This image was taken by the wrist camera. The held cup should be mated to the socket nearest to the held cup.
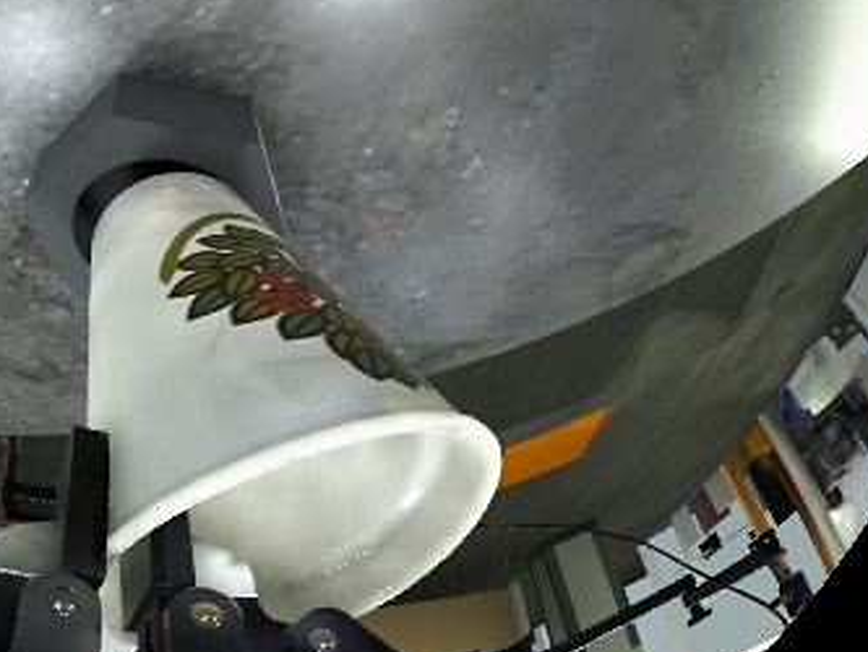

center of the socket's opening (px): [158, 232]
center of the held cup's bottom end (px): [173, 245]
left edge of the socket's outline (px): [71, 228]
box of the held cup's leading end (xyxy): [92, 171, 250, 310]
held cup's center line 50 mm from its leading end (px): [202, 317]
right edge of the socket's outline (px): [246, 234]
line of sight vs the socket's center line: 40 degrees
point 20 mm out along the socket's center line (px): [157, 265]
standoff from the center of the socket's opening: 11 mm
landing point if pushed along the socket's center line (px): [173, 228]
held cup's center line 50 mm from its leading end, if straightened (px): [170, 341]

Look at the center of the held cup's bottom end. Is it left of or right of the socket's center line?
right

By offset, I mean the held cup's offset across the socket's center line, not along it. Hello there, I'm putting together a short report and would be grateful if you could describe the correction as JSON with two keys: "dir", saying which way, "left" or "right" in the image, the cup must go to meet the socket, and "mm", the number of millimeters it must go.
{"dir": "left", "mm": 6}

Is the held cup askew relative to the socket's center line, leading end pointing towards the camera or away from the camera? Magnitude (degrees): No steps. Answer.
away, 13 degrees

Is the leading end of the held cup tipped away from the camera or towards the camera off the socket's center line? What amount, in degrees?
away, 13 degrees

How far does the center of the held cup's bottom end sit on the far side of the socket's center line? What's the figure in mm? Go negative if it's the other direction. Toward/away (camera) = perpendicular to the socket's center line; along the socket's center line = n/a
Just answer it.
-3

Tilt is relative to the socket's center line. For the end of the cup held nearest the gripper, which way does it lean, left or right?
right

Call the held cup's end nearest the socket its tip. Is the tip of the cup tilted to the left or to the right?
The tip is tilted to the left.
